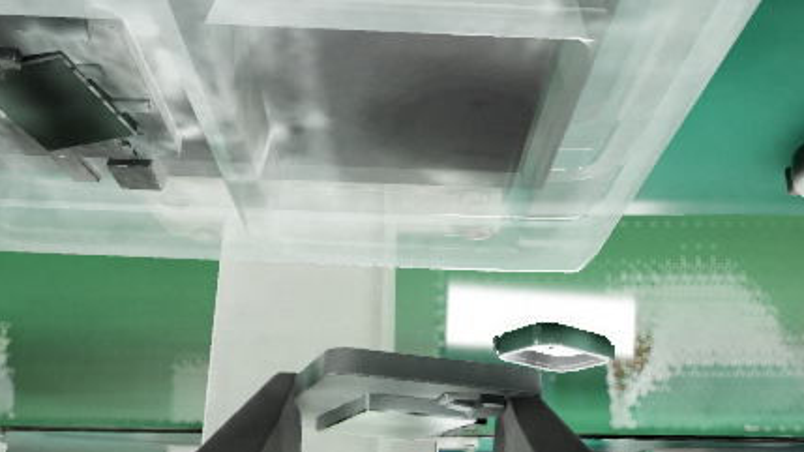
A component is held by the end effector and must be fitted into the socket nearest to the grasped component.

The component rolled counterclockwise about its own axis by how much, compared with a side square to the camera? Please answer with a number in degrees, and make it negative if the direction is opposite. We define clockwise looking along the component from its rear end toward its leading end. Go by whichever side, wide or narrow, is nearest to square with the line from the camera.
-20
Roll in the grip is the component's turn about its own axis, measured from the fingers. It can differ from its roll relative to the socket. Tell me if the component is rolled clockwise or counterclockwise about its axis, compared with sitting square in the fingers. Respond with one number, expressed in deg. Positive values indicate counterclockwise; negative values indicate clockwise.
-20
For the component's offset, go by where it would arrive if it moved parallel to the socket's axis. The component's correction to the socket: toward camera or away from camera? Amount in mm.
Toward camera, 2.7 mm.
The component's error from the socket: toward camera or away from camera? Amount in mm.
Away from camera, 2.7 mm.
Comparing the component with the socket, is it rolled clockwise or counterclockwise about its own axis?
Clockwise
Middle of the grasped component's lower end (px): (391, 388)
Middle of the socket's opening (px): (398, 163)
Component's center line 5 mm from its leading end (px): (390, 423)
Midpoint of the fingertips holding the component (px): (398, 408)
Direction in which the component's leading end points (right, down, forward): [0.01, -0.94, 0.35]
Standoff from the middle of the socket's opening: 0.0342 m
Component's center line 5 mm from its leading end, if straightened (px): (390, 423)
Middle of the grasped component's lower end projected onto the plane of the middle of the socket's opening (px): (399, 171)
